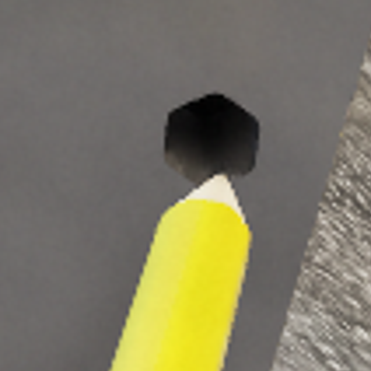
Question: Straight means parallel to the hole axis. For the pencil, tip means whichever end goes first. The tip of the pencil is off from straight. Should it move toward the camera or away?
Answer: toward
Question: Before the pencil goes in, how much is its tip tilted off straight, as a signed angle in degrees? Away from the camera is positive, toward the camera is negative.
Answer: +2°
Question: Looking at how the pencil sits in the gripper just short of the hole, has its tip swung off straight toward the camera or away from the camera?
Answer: Its tip has swung 2° away from the camera.
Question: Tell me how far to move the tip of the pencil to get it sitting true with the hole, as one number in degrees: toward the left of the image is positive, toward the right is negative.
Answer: 7°
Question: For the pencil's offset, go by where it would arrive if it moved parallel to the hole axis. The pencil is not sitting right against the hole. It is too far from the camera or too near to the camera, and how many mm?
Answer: Too near to the camera, by 1.6 mm.
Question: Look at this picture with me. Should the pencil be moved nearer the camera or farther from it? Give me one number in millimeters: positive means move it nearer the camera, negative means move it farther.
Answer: -1.6 mm
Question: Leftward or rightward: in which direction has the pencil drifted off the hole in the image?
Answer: Rightward
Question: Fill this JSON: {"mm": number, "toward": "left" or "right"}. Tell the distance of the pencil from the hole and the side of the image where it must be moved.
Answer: {"mm": 0.8, "toward": "left"}
